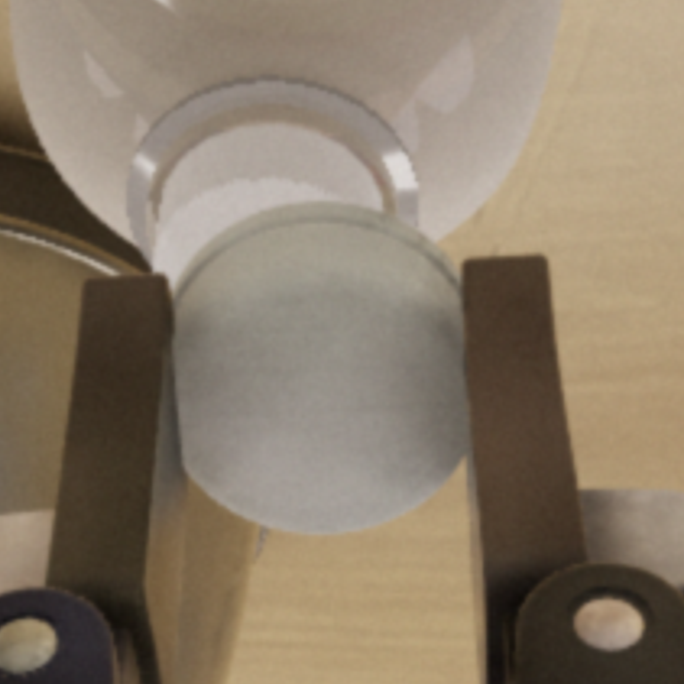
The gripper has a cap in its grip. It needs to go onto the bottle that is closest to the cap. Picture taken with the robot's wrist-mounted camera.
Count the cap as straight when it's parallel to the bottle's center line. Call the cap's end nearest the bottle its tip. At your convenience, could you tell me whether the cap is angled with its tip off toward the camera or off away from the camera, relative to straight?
Away

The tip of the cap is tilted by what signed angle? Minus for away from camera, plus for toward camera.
-9°

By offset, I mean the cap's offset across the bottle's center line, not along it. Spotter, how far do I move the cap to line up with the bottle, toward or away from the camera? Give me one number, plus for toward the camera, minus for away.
-3.3 mm
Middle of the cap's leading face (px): (320, 342)
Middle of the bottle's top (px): (268, 274)
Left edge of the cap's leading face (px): (162, 335)
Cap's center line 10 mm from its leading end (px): (320, 401)
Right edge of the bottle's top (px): (385, 279)
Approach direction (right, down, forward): [0.03, -0.66, 0.75]
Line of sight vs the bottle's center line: 38 deg
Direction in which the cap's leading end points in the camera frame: [0.02, -0.54, 0.84]
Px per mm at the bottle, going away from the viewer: 8.3
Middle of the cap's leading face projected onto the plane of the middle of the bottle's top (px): (322, 249)
